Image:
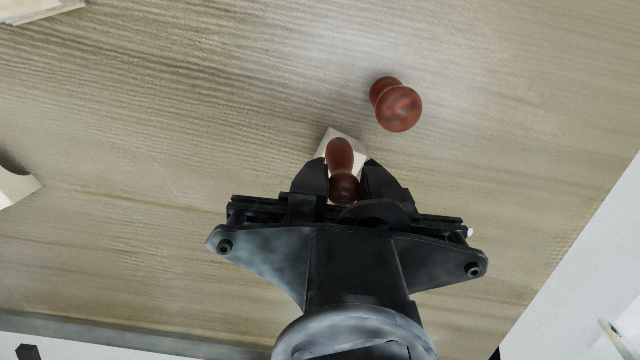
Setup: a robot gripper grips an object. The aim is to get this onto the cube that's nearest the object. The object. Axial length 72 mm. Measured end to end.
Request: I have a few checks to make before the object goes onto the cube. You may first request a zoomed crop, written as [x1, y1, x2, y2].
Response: [280, 60, 420, 200]
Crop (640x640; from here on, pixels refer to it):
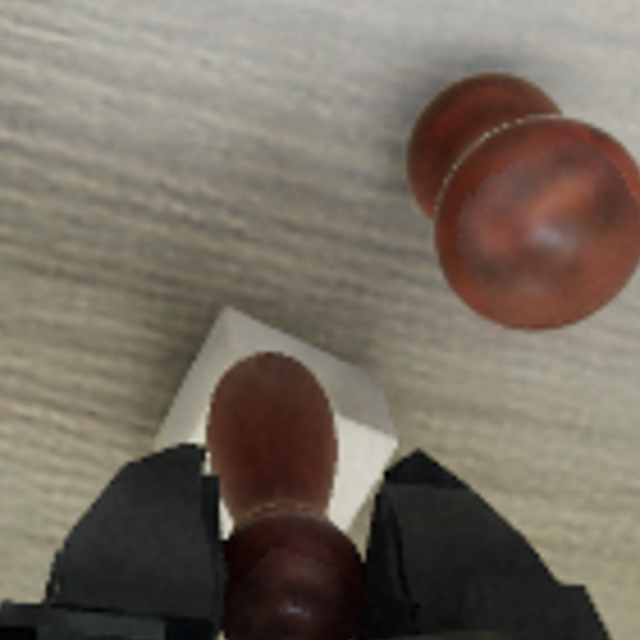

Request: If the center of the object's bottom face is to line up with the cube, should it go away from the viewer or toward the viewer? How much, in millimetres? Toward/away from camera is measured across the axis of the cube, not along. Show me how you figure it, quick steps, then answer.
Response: Leading end at (267, 403), cube at (274, 479)
Gap along the axis ≈ 1.7 mm
Pushed straight on, it lands at (267, 399)
Its miss has a component of 80.3 px toward the viewer
Scale that way ≈ 5.91 px/mm
Offset = 80.3 / 5.91 = 13.6 mm
So: away, 13.6 mm

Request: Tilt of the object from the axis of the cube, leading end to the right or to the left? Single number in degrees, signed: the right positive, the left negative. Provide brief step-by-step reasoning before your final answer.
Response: Leading end at (267, 403)
50 mm back along its center line: (282, 538)
If it were straight, that would be at (284, 555)
The difference has a component of 0.4 px to the left
At about 8.22 px/mm, that's 0.4 / 8.22 = 0.0 mm
Its rear end leans asin(0.0 / 50) = 0° that way
So: 0

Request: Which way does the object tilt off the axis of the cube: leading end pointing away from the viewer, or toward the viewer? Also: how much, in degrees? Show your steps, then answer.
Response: If it were straight, the object would be seen about 22° from end-on
It's seen about 19° from end-on
Its rear end leans 22 - 19 = 3° toward the viewer, so its leading end points away from the viewer
So: away, 3 degrees

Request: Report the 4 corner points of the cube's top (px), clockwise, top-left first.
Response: (230, 363), (401, 442), (315, 587), (150, 515)

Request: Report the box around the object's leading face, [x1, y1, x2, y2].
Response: [211, 350, 323, 455]

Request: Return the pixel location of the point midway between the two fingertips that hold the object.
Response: (285, 536)

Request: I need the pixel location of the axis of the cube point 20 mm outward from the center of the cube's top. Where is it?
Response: (280, 536)
